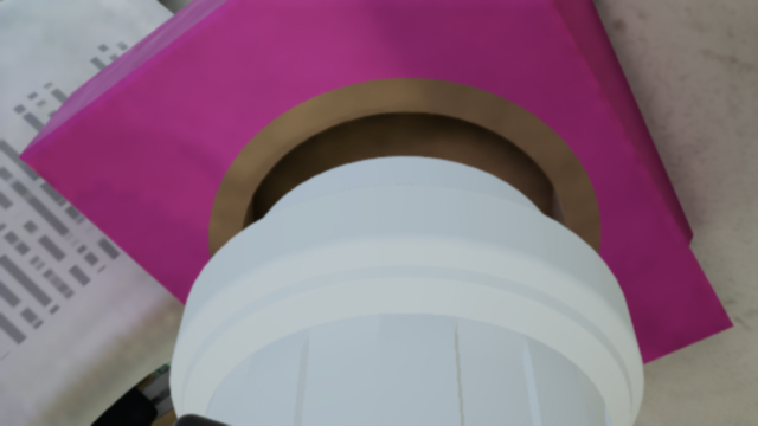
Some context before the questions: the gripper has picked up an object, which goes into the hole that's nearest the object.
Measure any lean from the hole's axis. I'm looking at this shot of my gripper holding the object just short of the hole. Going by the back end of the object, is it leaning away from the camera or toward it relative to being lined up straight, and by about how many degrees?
Away from the camera, 5°
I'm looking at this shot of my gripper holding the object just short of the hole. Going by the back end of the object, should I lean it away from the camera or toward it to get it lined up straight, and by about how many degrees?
Toward the camera, 5°
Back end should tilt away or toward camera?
toward
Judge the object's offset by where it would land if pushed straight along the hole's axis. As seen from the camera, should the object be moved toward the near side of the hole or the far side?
near
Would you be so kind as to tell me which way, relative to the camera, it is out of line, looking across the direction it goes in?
Away from the camera
